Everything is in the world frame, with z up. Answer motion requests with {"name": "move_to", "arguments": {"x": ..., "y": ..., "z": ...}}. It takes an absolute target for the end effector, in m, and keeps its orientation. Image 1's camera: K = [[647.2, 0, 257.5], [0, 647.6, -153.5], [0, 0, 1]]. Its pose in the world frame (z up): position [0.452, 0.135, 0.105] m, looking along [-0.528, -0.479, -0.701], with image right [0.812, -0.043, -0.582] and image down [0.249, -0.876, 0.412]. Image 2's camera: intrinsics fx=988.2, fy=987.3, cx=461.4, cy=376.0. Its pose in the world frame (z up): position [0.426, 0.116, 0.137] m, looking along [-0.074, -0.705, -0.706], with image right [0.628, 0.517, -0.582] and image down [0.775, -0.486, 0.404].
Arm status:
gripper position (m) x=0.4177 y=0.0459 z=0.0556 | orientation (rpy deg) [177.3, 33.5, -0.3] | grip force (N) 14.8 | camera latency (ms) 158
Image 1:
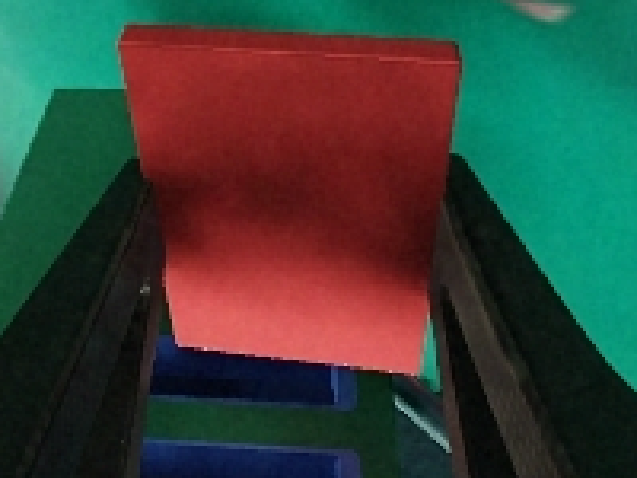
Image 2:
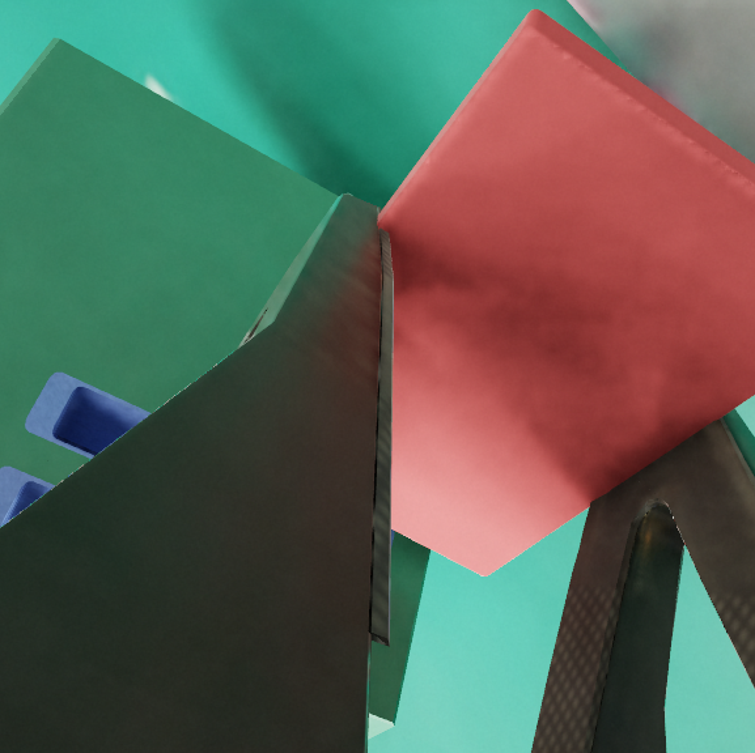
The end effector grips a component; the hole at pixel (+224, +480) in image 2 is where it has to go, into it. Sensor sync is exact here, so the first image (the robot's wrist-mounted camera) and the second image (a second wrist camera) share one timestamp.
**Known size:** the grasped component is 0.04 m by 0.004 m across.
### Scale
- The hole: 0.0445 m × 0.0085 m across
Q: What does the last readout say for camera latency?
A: 158 ms
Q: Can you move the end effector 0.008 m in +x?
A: {"name": "move_to", "arguments": {"x": 0.4257, "y": 0.0459, "z": 0.0556}}
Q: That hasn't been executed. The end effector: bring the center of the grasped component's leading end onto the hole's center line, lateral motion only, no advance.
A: {"name": "move_to", "arguments": {"x": 0.4041, "y": 0.0459, "z": 0.0629}}
